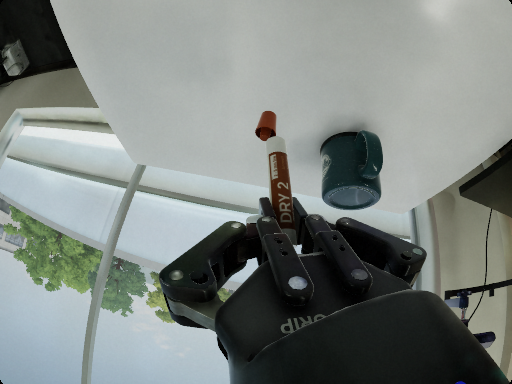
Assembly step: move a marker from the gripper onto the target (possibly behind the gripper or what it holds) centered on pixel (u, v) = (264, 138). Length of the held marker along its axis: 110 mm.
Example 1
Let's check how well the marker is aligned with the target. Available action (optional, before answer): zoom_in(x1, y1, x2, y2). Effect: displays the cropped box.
zoom_in(220, 100, 320, 200)
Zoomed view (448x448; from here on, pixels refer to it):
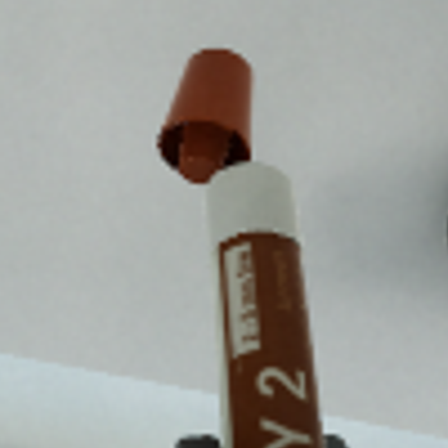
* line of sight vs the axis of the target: 50.1 degrees
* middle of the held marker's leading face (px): x=248, y=191
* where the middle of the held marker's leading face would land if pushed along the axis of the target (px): x=250, y=182
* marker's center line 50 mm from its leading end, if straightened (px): x=211, y=421
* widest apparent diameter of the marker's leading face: 91 px
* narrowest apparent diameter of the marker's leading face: 59 px
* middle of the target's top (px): x=199, y=172
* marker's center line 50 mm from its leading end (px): x=272, y=420
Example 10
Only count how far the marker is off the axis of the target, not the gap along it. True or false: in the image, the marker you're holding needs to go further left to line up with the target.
True
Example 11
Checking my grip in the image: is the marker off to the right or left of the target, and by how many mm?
Right, 10.0 mm
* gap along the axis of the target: 2.3 mm
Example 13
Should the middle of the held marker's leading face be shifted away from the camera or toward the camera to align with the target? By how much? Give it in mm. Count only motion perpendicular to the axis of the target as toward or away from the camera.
toward, 0.4 mm
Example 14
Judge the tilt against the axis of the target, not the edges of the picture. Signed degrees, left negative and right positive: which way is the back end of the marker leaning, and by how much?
+11.4°
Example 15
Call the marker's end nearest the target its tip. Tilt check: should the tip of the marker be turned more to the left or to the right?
right
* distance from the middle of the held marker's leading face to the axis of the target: 10.0 mm
